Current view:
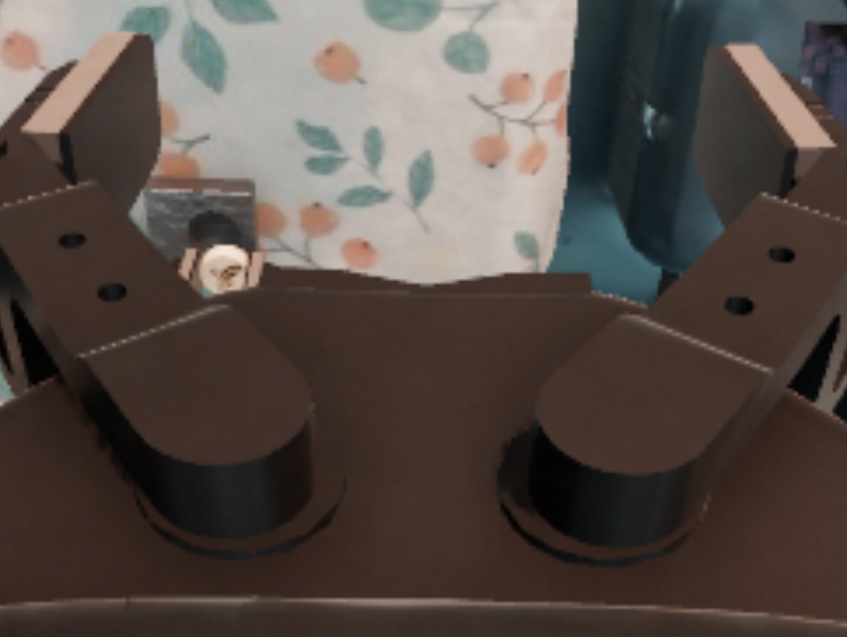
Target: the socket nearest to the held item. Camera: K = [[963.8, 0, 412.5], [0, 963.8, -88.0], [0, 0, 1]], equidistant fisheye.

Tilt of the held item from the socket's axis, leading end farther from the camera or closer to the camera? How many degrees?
Can't tell exactly from this view: probably between 24° closer and 7° farther. I'd look again from closer, or from another side.
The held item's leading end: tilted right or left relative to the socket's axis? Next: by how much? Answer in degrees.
Can't tell exactly from this view: somewhere between 14° left and 17° right. A closer look or another angle would help.
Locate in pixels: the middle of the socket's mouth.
(214, 234)
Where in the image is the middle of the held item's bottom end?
(227, 265)
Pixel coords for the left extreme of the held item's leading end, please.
(203, 257)
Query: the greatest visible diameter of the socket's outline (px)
55 px
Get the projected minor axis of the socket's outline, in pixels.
44 px
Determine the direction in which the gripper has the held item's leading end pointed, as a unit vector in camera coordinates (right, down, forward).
[-0.05, -0.20, 0.98]
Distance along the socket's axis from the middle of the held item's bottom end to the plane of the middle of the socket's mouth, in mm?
Hard to tell at this size: about 0 to 39 mm. A closer look would settle it.
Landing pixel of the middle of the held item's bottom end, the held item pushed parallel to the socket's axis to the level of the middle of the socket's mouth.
(235, 238)
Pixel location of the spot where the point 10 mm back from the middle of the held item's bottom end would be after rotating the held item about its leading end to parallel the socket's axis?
(224, 276)
